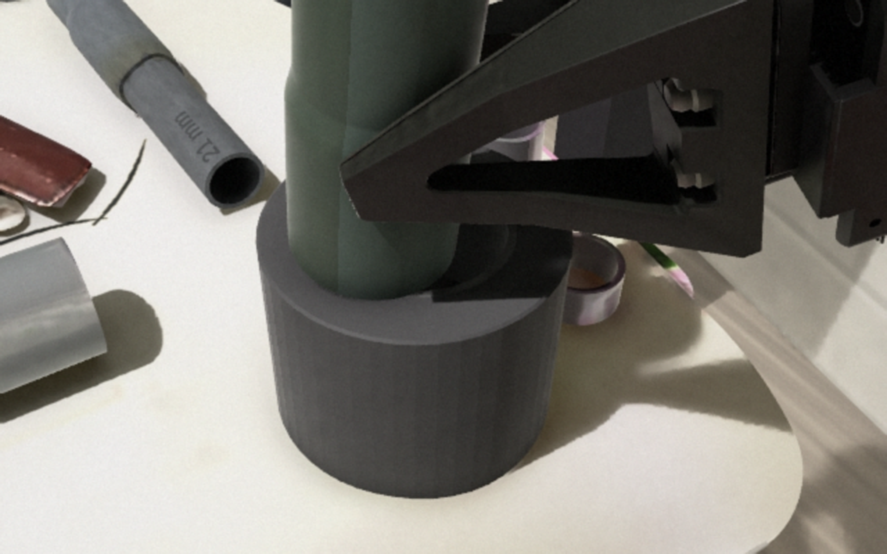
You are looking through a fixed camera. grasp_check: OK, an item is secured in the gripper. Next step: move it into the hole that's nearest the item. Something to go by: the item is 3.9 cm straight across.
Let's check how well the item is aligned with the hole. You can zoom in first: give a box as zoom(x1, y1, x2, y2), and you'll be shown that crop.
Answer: zoom(30, 0, 580, 550)
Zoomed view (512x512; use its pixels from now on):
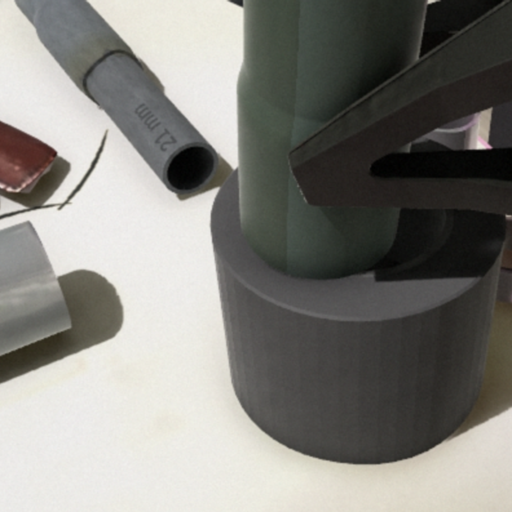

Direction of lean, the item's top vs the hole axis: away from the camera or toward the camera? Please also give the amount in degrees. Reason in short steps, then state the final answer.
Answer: Lower end at [319, 219]
50 mm back along its center line: [330, 61]
If it were straight, that would be at [313, 42]
The difference has a component of 16.7 px toward the camera
At about 2.53 px/mm, that's 16.7 / 2.53 = 6.6 mm
Its top leans asin(6.6 / 50) = 8° that way, so its lower end points away from the camera
Answer: Toward, 8°

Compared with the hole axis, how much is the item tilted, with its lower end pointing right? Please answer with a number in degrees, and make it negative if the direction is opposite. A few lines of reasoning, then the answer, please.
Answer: Lower end at [319, 219]
50 mm back along its center line: [330, 61]
If it were straight, that would be at [313, 42]
The difference has a component of 16.4 px right
At about 4.78 px/mm, that's 16.4 / 4.78 = 3.4 mm
Its top leans asin(3.4 / 50) = 4° that way, so its lower end points left
Answer: -4

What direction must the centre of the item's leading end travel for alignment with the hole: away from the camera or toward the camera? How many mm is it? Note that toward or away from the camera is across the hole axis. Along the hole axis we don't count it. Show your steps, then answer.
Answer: Lower end at [319, 219], hole at [358, 211]
Gap along the axis ≈ 2.7 mm
Pushed straight in, it lands at [319, 227]
Its miss has a component of 16.1 px toward the camera
Scale that way ≈ 2.6 px/mm
Offset = 16.1 / 2.6 = 6.2 mm
Answer: Away, 6.2 mm
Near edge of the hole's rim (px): [361, 271]
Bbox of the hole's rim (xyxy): [272, 159, 445, 270]
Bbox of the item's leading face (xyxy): [240, 164, 397, 280]
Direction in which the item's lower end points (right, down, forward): [-0.10, 0.63, 0.77]
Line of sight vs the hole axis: 49°
